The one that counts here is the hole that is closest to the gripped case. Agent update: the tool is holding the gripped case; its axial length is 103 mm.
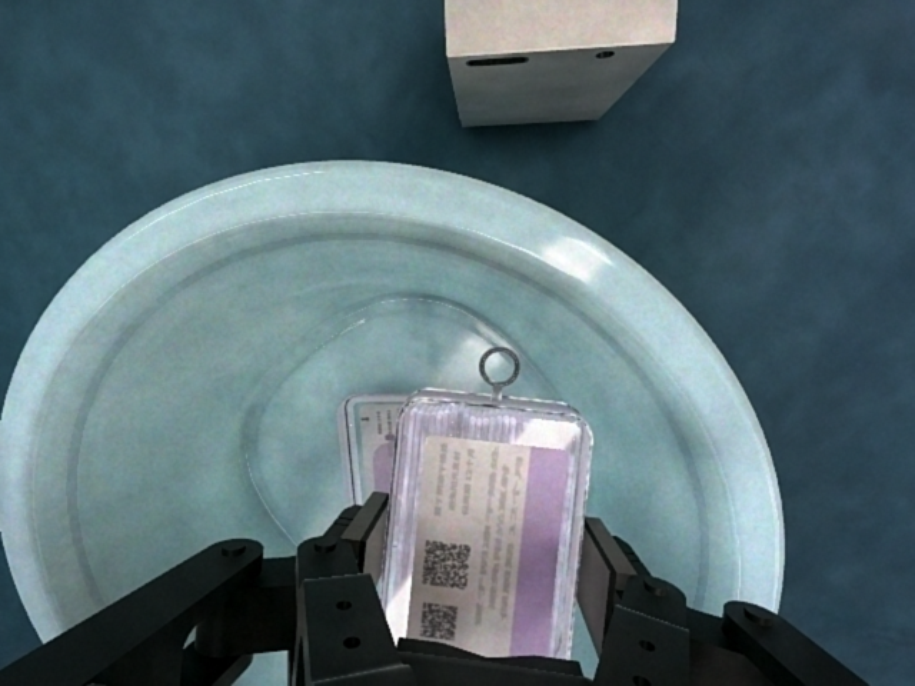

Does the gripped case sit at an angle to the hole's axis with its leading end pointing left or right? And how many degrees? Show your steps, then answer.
Leading end at [501, 346]
50 mm back along its center line: [485, 508]
If it were straight, that would be at [503, 492]
The difference has a component of 18.1 px left
At about 3.15 px/mm, that's 18.1 / 3.15 = 5.7 mm
Its tail end leans asin(5.7 / 50) = 7° that way, so its leading end points right
=> 7 degrees right

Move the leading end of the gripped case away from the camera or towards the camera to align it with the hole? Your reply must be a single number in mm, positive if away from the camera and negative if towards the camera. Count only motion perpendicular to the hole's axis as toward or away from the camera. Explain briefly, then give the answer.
Leading end at [501, 346], hole at [497, 61]
Gap along the axis ≈ 77.2 mm
Pushed straight in, it lands at [497, 62]
Its miss has a component of 0.9 px away from the camera
Scale that way ≈ 1.45 px/mm
Offset = 0.9 / 1.45 = 0.6 mm
=> -0.6

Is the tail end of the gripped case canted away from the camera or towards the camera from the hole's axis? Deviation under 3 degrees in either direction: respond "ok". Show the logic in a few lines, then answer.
Leading end at [501, 346]
50 mm back along its center line: [485, 508]
If it were straight, that would be at [503, 492]
The difference has a component of 20.3 px towards the camera
At about 1.82 px/mm, that's 20.3 / 1.82 = 11.2 mm
Its tail end leans asin(11.2 / 50) = 13° that way, so its leading end points away from the camera
=> towards
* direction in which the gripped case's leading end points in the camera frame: [0.10, -0.99, -0.02]
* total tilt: 15 degrees
